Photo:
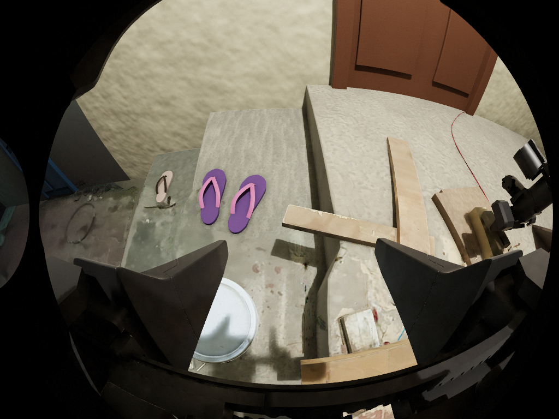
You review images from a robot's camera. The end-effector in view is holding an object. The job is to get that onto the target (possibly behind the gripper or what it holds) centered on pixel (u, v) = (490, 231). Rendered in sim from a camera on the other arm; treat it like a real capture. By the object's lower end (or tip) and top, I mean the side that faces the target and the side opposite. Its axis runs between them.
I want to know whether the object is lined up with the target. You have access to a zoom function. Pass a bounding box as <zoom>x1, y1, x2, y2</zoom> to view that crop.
<zoom>420, 170, 540, 290</zoom>
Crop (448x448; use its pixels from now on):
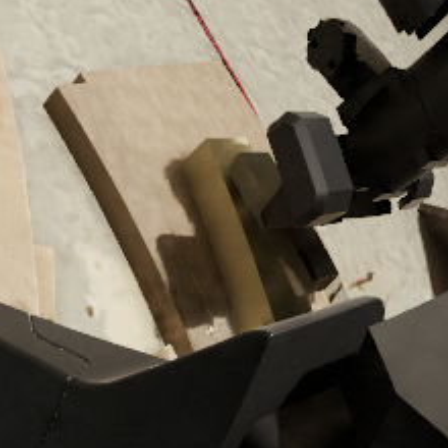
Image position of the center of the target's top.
(264, 227)
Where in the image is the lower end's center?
(276, 228)
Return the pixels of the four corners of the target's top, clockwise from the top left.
(205, 137), (246, 136), (316, 320), (277, 333)
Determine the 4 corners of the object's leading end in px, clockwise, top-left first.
(226, 169), (255, 168), (324, 290), (296, 297)
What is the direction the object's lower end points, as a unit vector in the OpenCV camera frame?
[0.07, 0.70, 0.71]
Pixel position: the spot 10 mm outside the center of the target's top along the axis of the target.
(273, 220)
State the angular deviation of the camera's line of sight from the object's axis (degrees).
62°
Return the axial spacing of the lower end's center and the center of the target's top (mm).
13.6 mm
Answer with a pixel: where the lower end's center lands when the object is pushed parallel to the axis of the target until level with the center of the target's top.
(264, 238)
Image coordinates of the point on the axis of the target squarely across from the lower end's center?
(276, 218)
